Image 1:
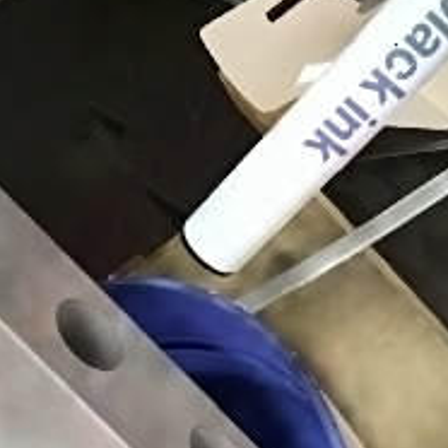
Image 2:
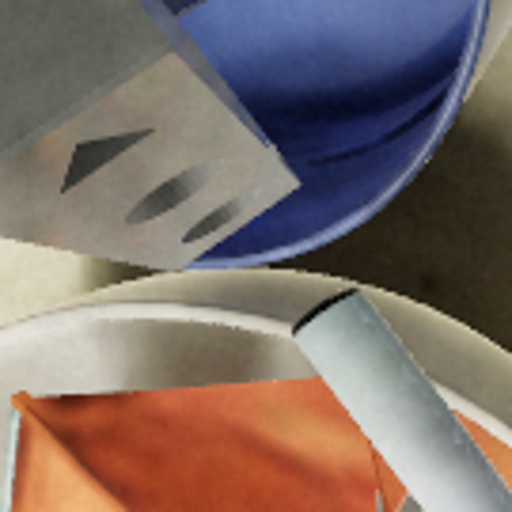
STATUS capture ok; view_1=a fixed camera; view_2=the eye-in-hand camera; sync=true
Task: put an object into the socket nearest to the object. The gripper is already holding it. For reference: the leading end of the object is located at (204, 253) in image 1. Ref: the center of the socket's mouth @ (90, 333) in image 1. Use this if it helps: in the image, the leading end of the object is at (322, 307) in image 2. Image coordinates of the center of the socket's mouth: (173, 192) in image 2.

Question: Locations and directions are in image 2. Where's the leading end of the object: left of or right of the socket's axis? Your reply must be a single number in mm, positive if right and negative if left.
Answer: 4.5
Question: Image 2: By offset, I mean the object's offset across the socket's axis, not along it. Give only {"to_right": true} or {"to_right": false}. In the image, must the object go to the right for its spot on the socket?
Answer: {"to_right": false}
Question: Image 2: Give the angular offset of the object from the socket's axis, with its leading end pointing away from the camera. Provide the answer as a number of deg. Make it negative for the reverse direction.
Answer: 4.7
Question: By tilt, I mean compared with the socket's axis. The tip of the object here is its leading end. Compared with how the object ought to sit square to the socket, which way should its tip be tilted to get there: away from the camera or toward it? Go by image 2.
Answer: Toward it
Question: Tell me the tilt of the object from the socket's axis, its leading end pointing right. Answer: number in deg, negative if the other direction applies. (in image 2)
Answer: 1.1
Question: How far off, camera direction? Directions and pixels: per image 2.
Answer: 2.0 mm too far from the camera.
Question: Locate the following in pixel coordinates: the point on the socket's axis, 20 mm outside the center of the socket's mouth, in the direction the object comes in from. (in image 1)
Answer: (204, 232)
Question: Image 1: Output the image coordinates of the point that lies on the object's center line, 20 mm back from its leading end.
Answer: (323, 130)
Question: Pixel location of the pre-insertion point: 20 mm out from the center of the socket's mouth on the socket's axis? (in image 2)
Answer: (306, 360)
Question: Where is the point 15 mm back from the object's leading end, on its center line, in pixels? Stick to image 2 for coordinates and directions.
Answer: (412, 426)
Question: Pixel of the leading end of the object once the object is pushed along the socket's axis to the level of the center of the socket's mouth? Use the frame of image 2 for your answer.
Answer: (216, 170)
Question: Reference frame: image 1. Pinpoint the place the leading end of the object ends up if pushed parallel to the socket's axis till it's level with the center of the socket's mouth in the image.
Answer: (114, 331)
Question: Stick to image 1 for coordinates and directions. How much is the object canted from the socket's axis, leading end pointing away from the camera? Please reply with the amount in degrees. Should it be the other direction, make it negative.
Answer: 1.3
